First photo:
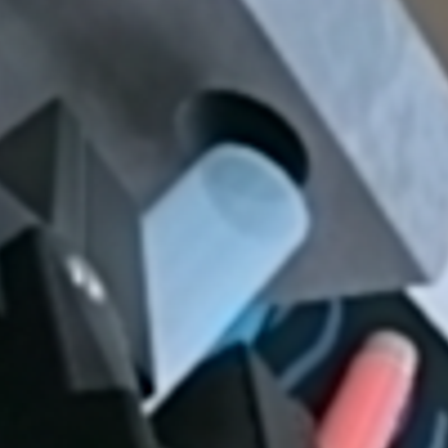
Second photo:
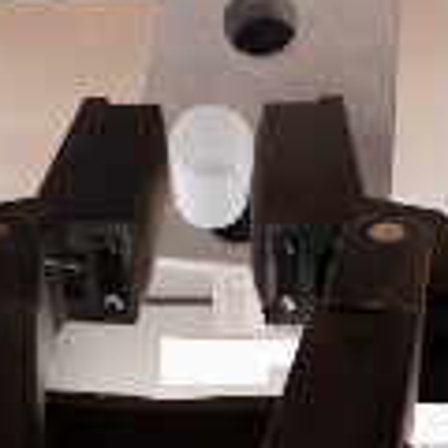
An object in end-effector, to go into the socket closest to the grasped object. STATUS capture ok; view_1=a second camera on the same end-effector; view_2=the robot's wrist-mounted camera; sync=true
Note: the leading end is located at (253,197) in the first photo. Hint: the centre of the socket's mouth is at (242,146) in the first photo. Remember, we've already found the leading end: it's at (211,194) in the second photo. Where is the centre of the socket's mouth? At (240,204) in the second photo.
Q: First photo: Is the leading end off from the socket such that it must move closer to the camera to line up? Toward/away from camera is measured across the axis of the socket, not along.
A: yes
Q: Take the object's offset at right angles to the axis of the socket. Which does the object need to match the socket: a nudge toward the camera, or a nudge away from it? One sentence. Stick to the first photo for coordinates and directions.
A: It needs a nudge toward the camera.
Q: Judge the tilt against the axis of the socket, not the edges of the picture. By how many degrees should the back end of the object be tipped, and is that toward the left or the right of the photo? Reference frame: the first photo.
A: 9°, toward the right.
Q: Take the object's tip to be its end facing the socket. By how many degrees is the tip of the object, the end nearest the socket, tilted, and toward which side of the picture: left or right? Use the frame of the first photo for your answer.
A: 9° to the right
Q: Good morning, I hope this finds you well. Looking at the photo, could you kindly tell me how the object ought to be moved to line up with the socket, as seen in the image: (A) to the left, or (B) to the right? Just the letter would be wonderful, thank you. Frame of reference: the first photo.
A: A
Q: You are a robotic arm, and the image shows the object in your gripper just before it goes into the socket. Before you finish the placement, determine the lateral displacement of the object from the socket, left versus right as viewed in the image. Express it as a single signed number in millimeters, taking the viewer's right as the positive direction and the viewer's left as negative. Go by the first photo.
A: +4.4 mm
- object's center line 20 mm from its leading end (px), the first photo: (155,302)
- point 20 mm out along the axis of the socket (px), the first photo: (168,263)
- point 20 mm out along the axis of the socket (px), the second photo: (230,186)
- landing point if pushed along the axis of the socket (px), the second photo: (212,196)
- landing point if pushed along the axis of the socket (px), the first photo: (260,186)
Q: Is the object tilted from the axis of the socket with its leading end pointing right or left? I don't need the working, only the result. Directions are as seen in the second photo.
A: left
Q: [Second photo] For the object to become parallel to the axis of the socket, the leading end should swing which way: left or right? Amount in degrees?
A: right, 7°
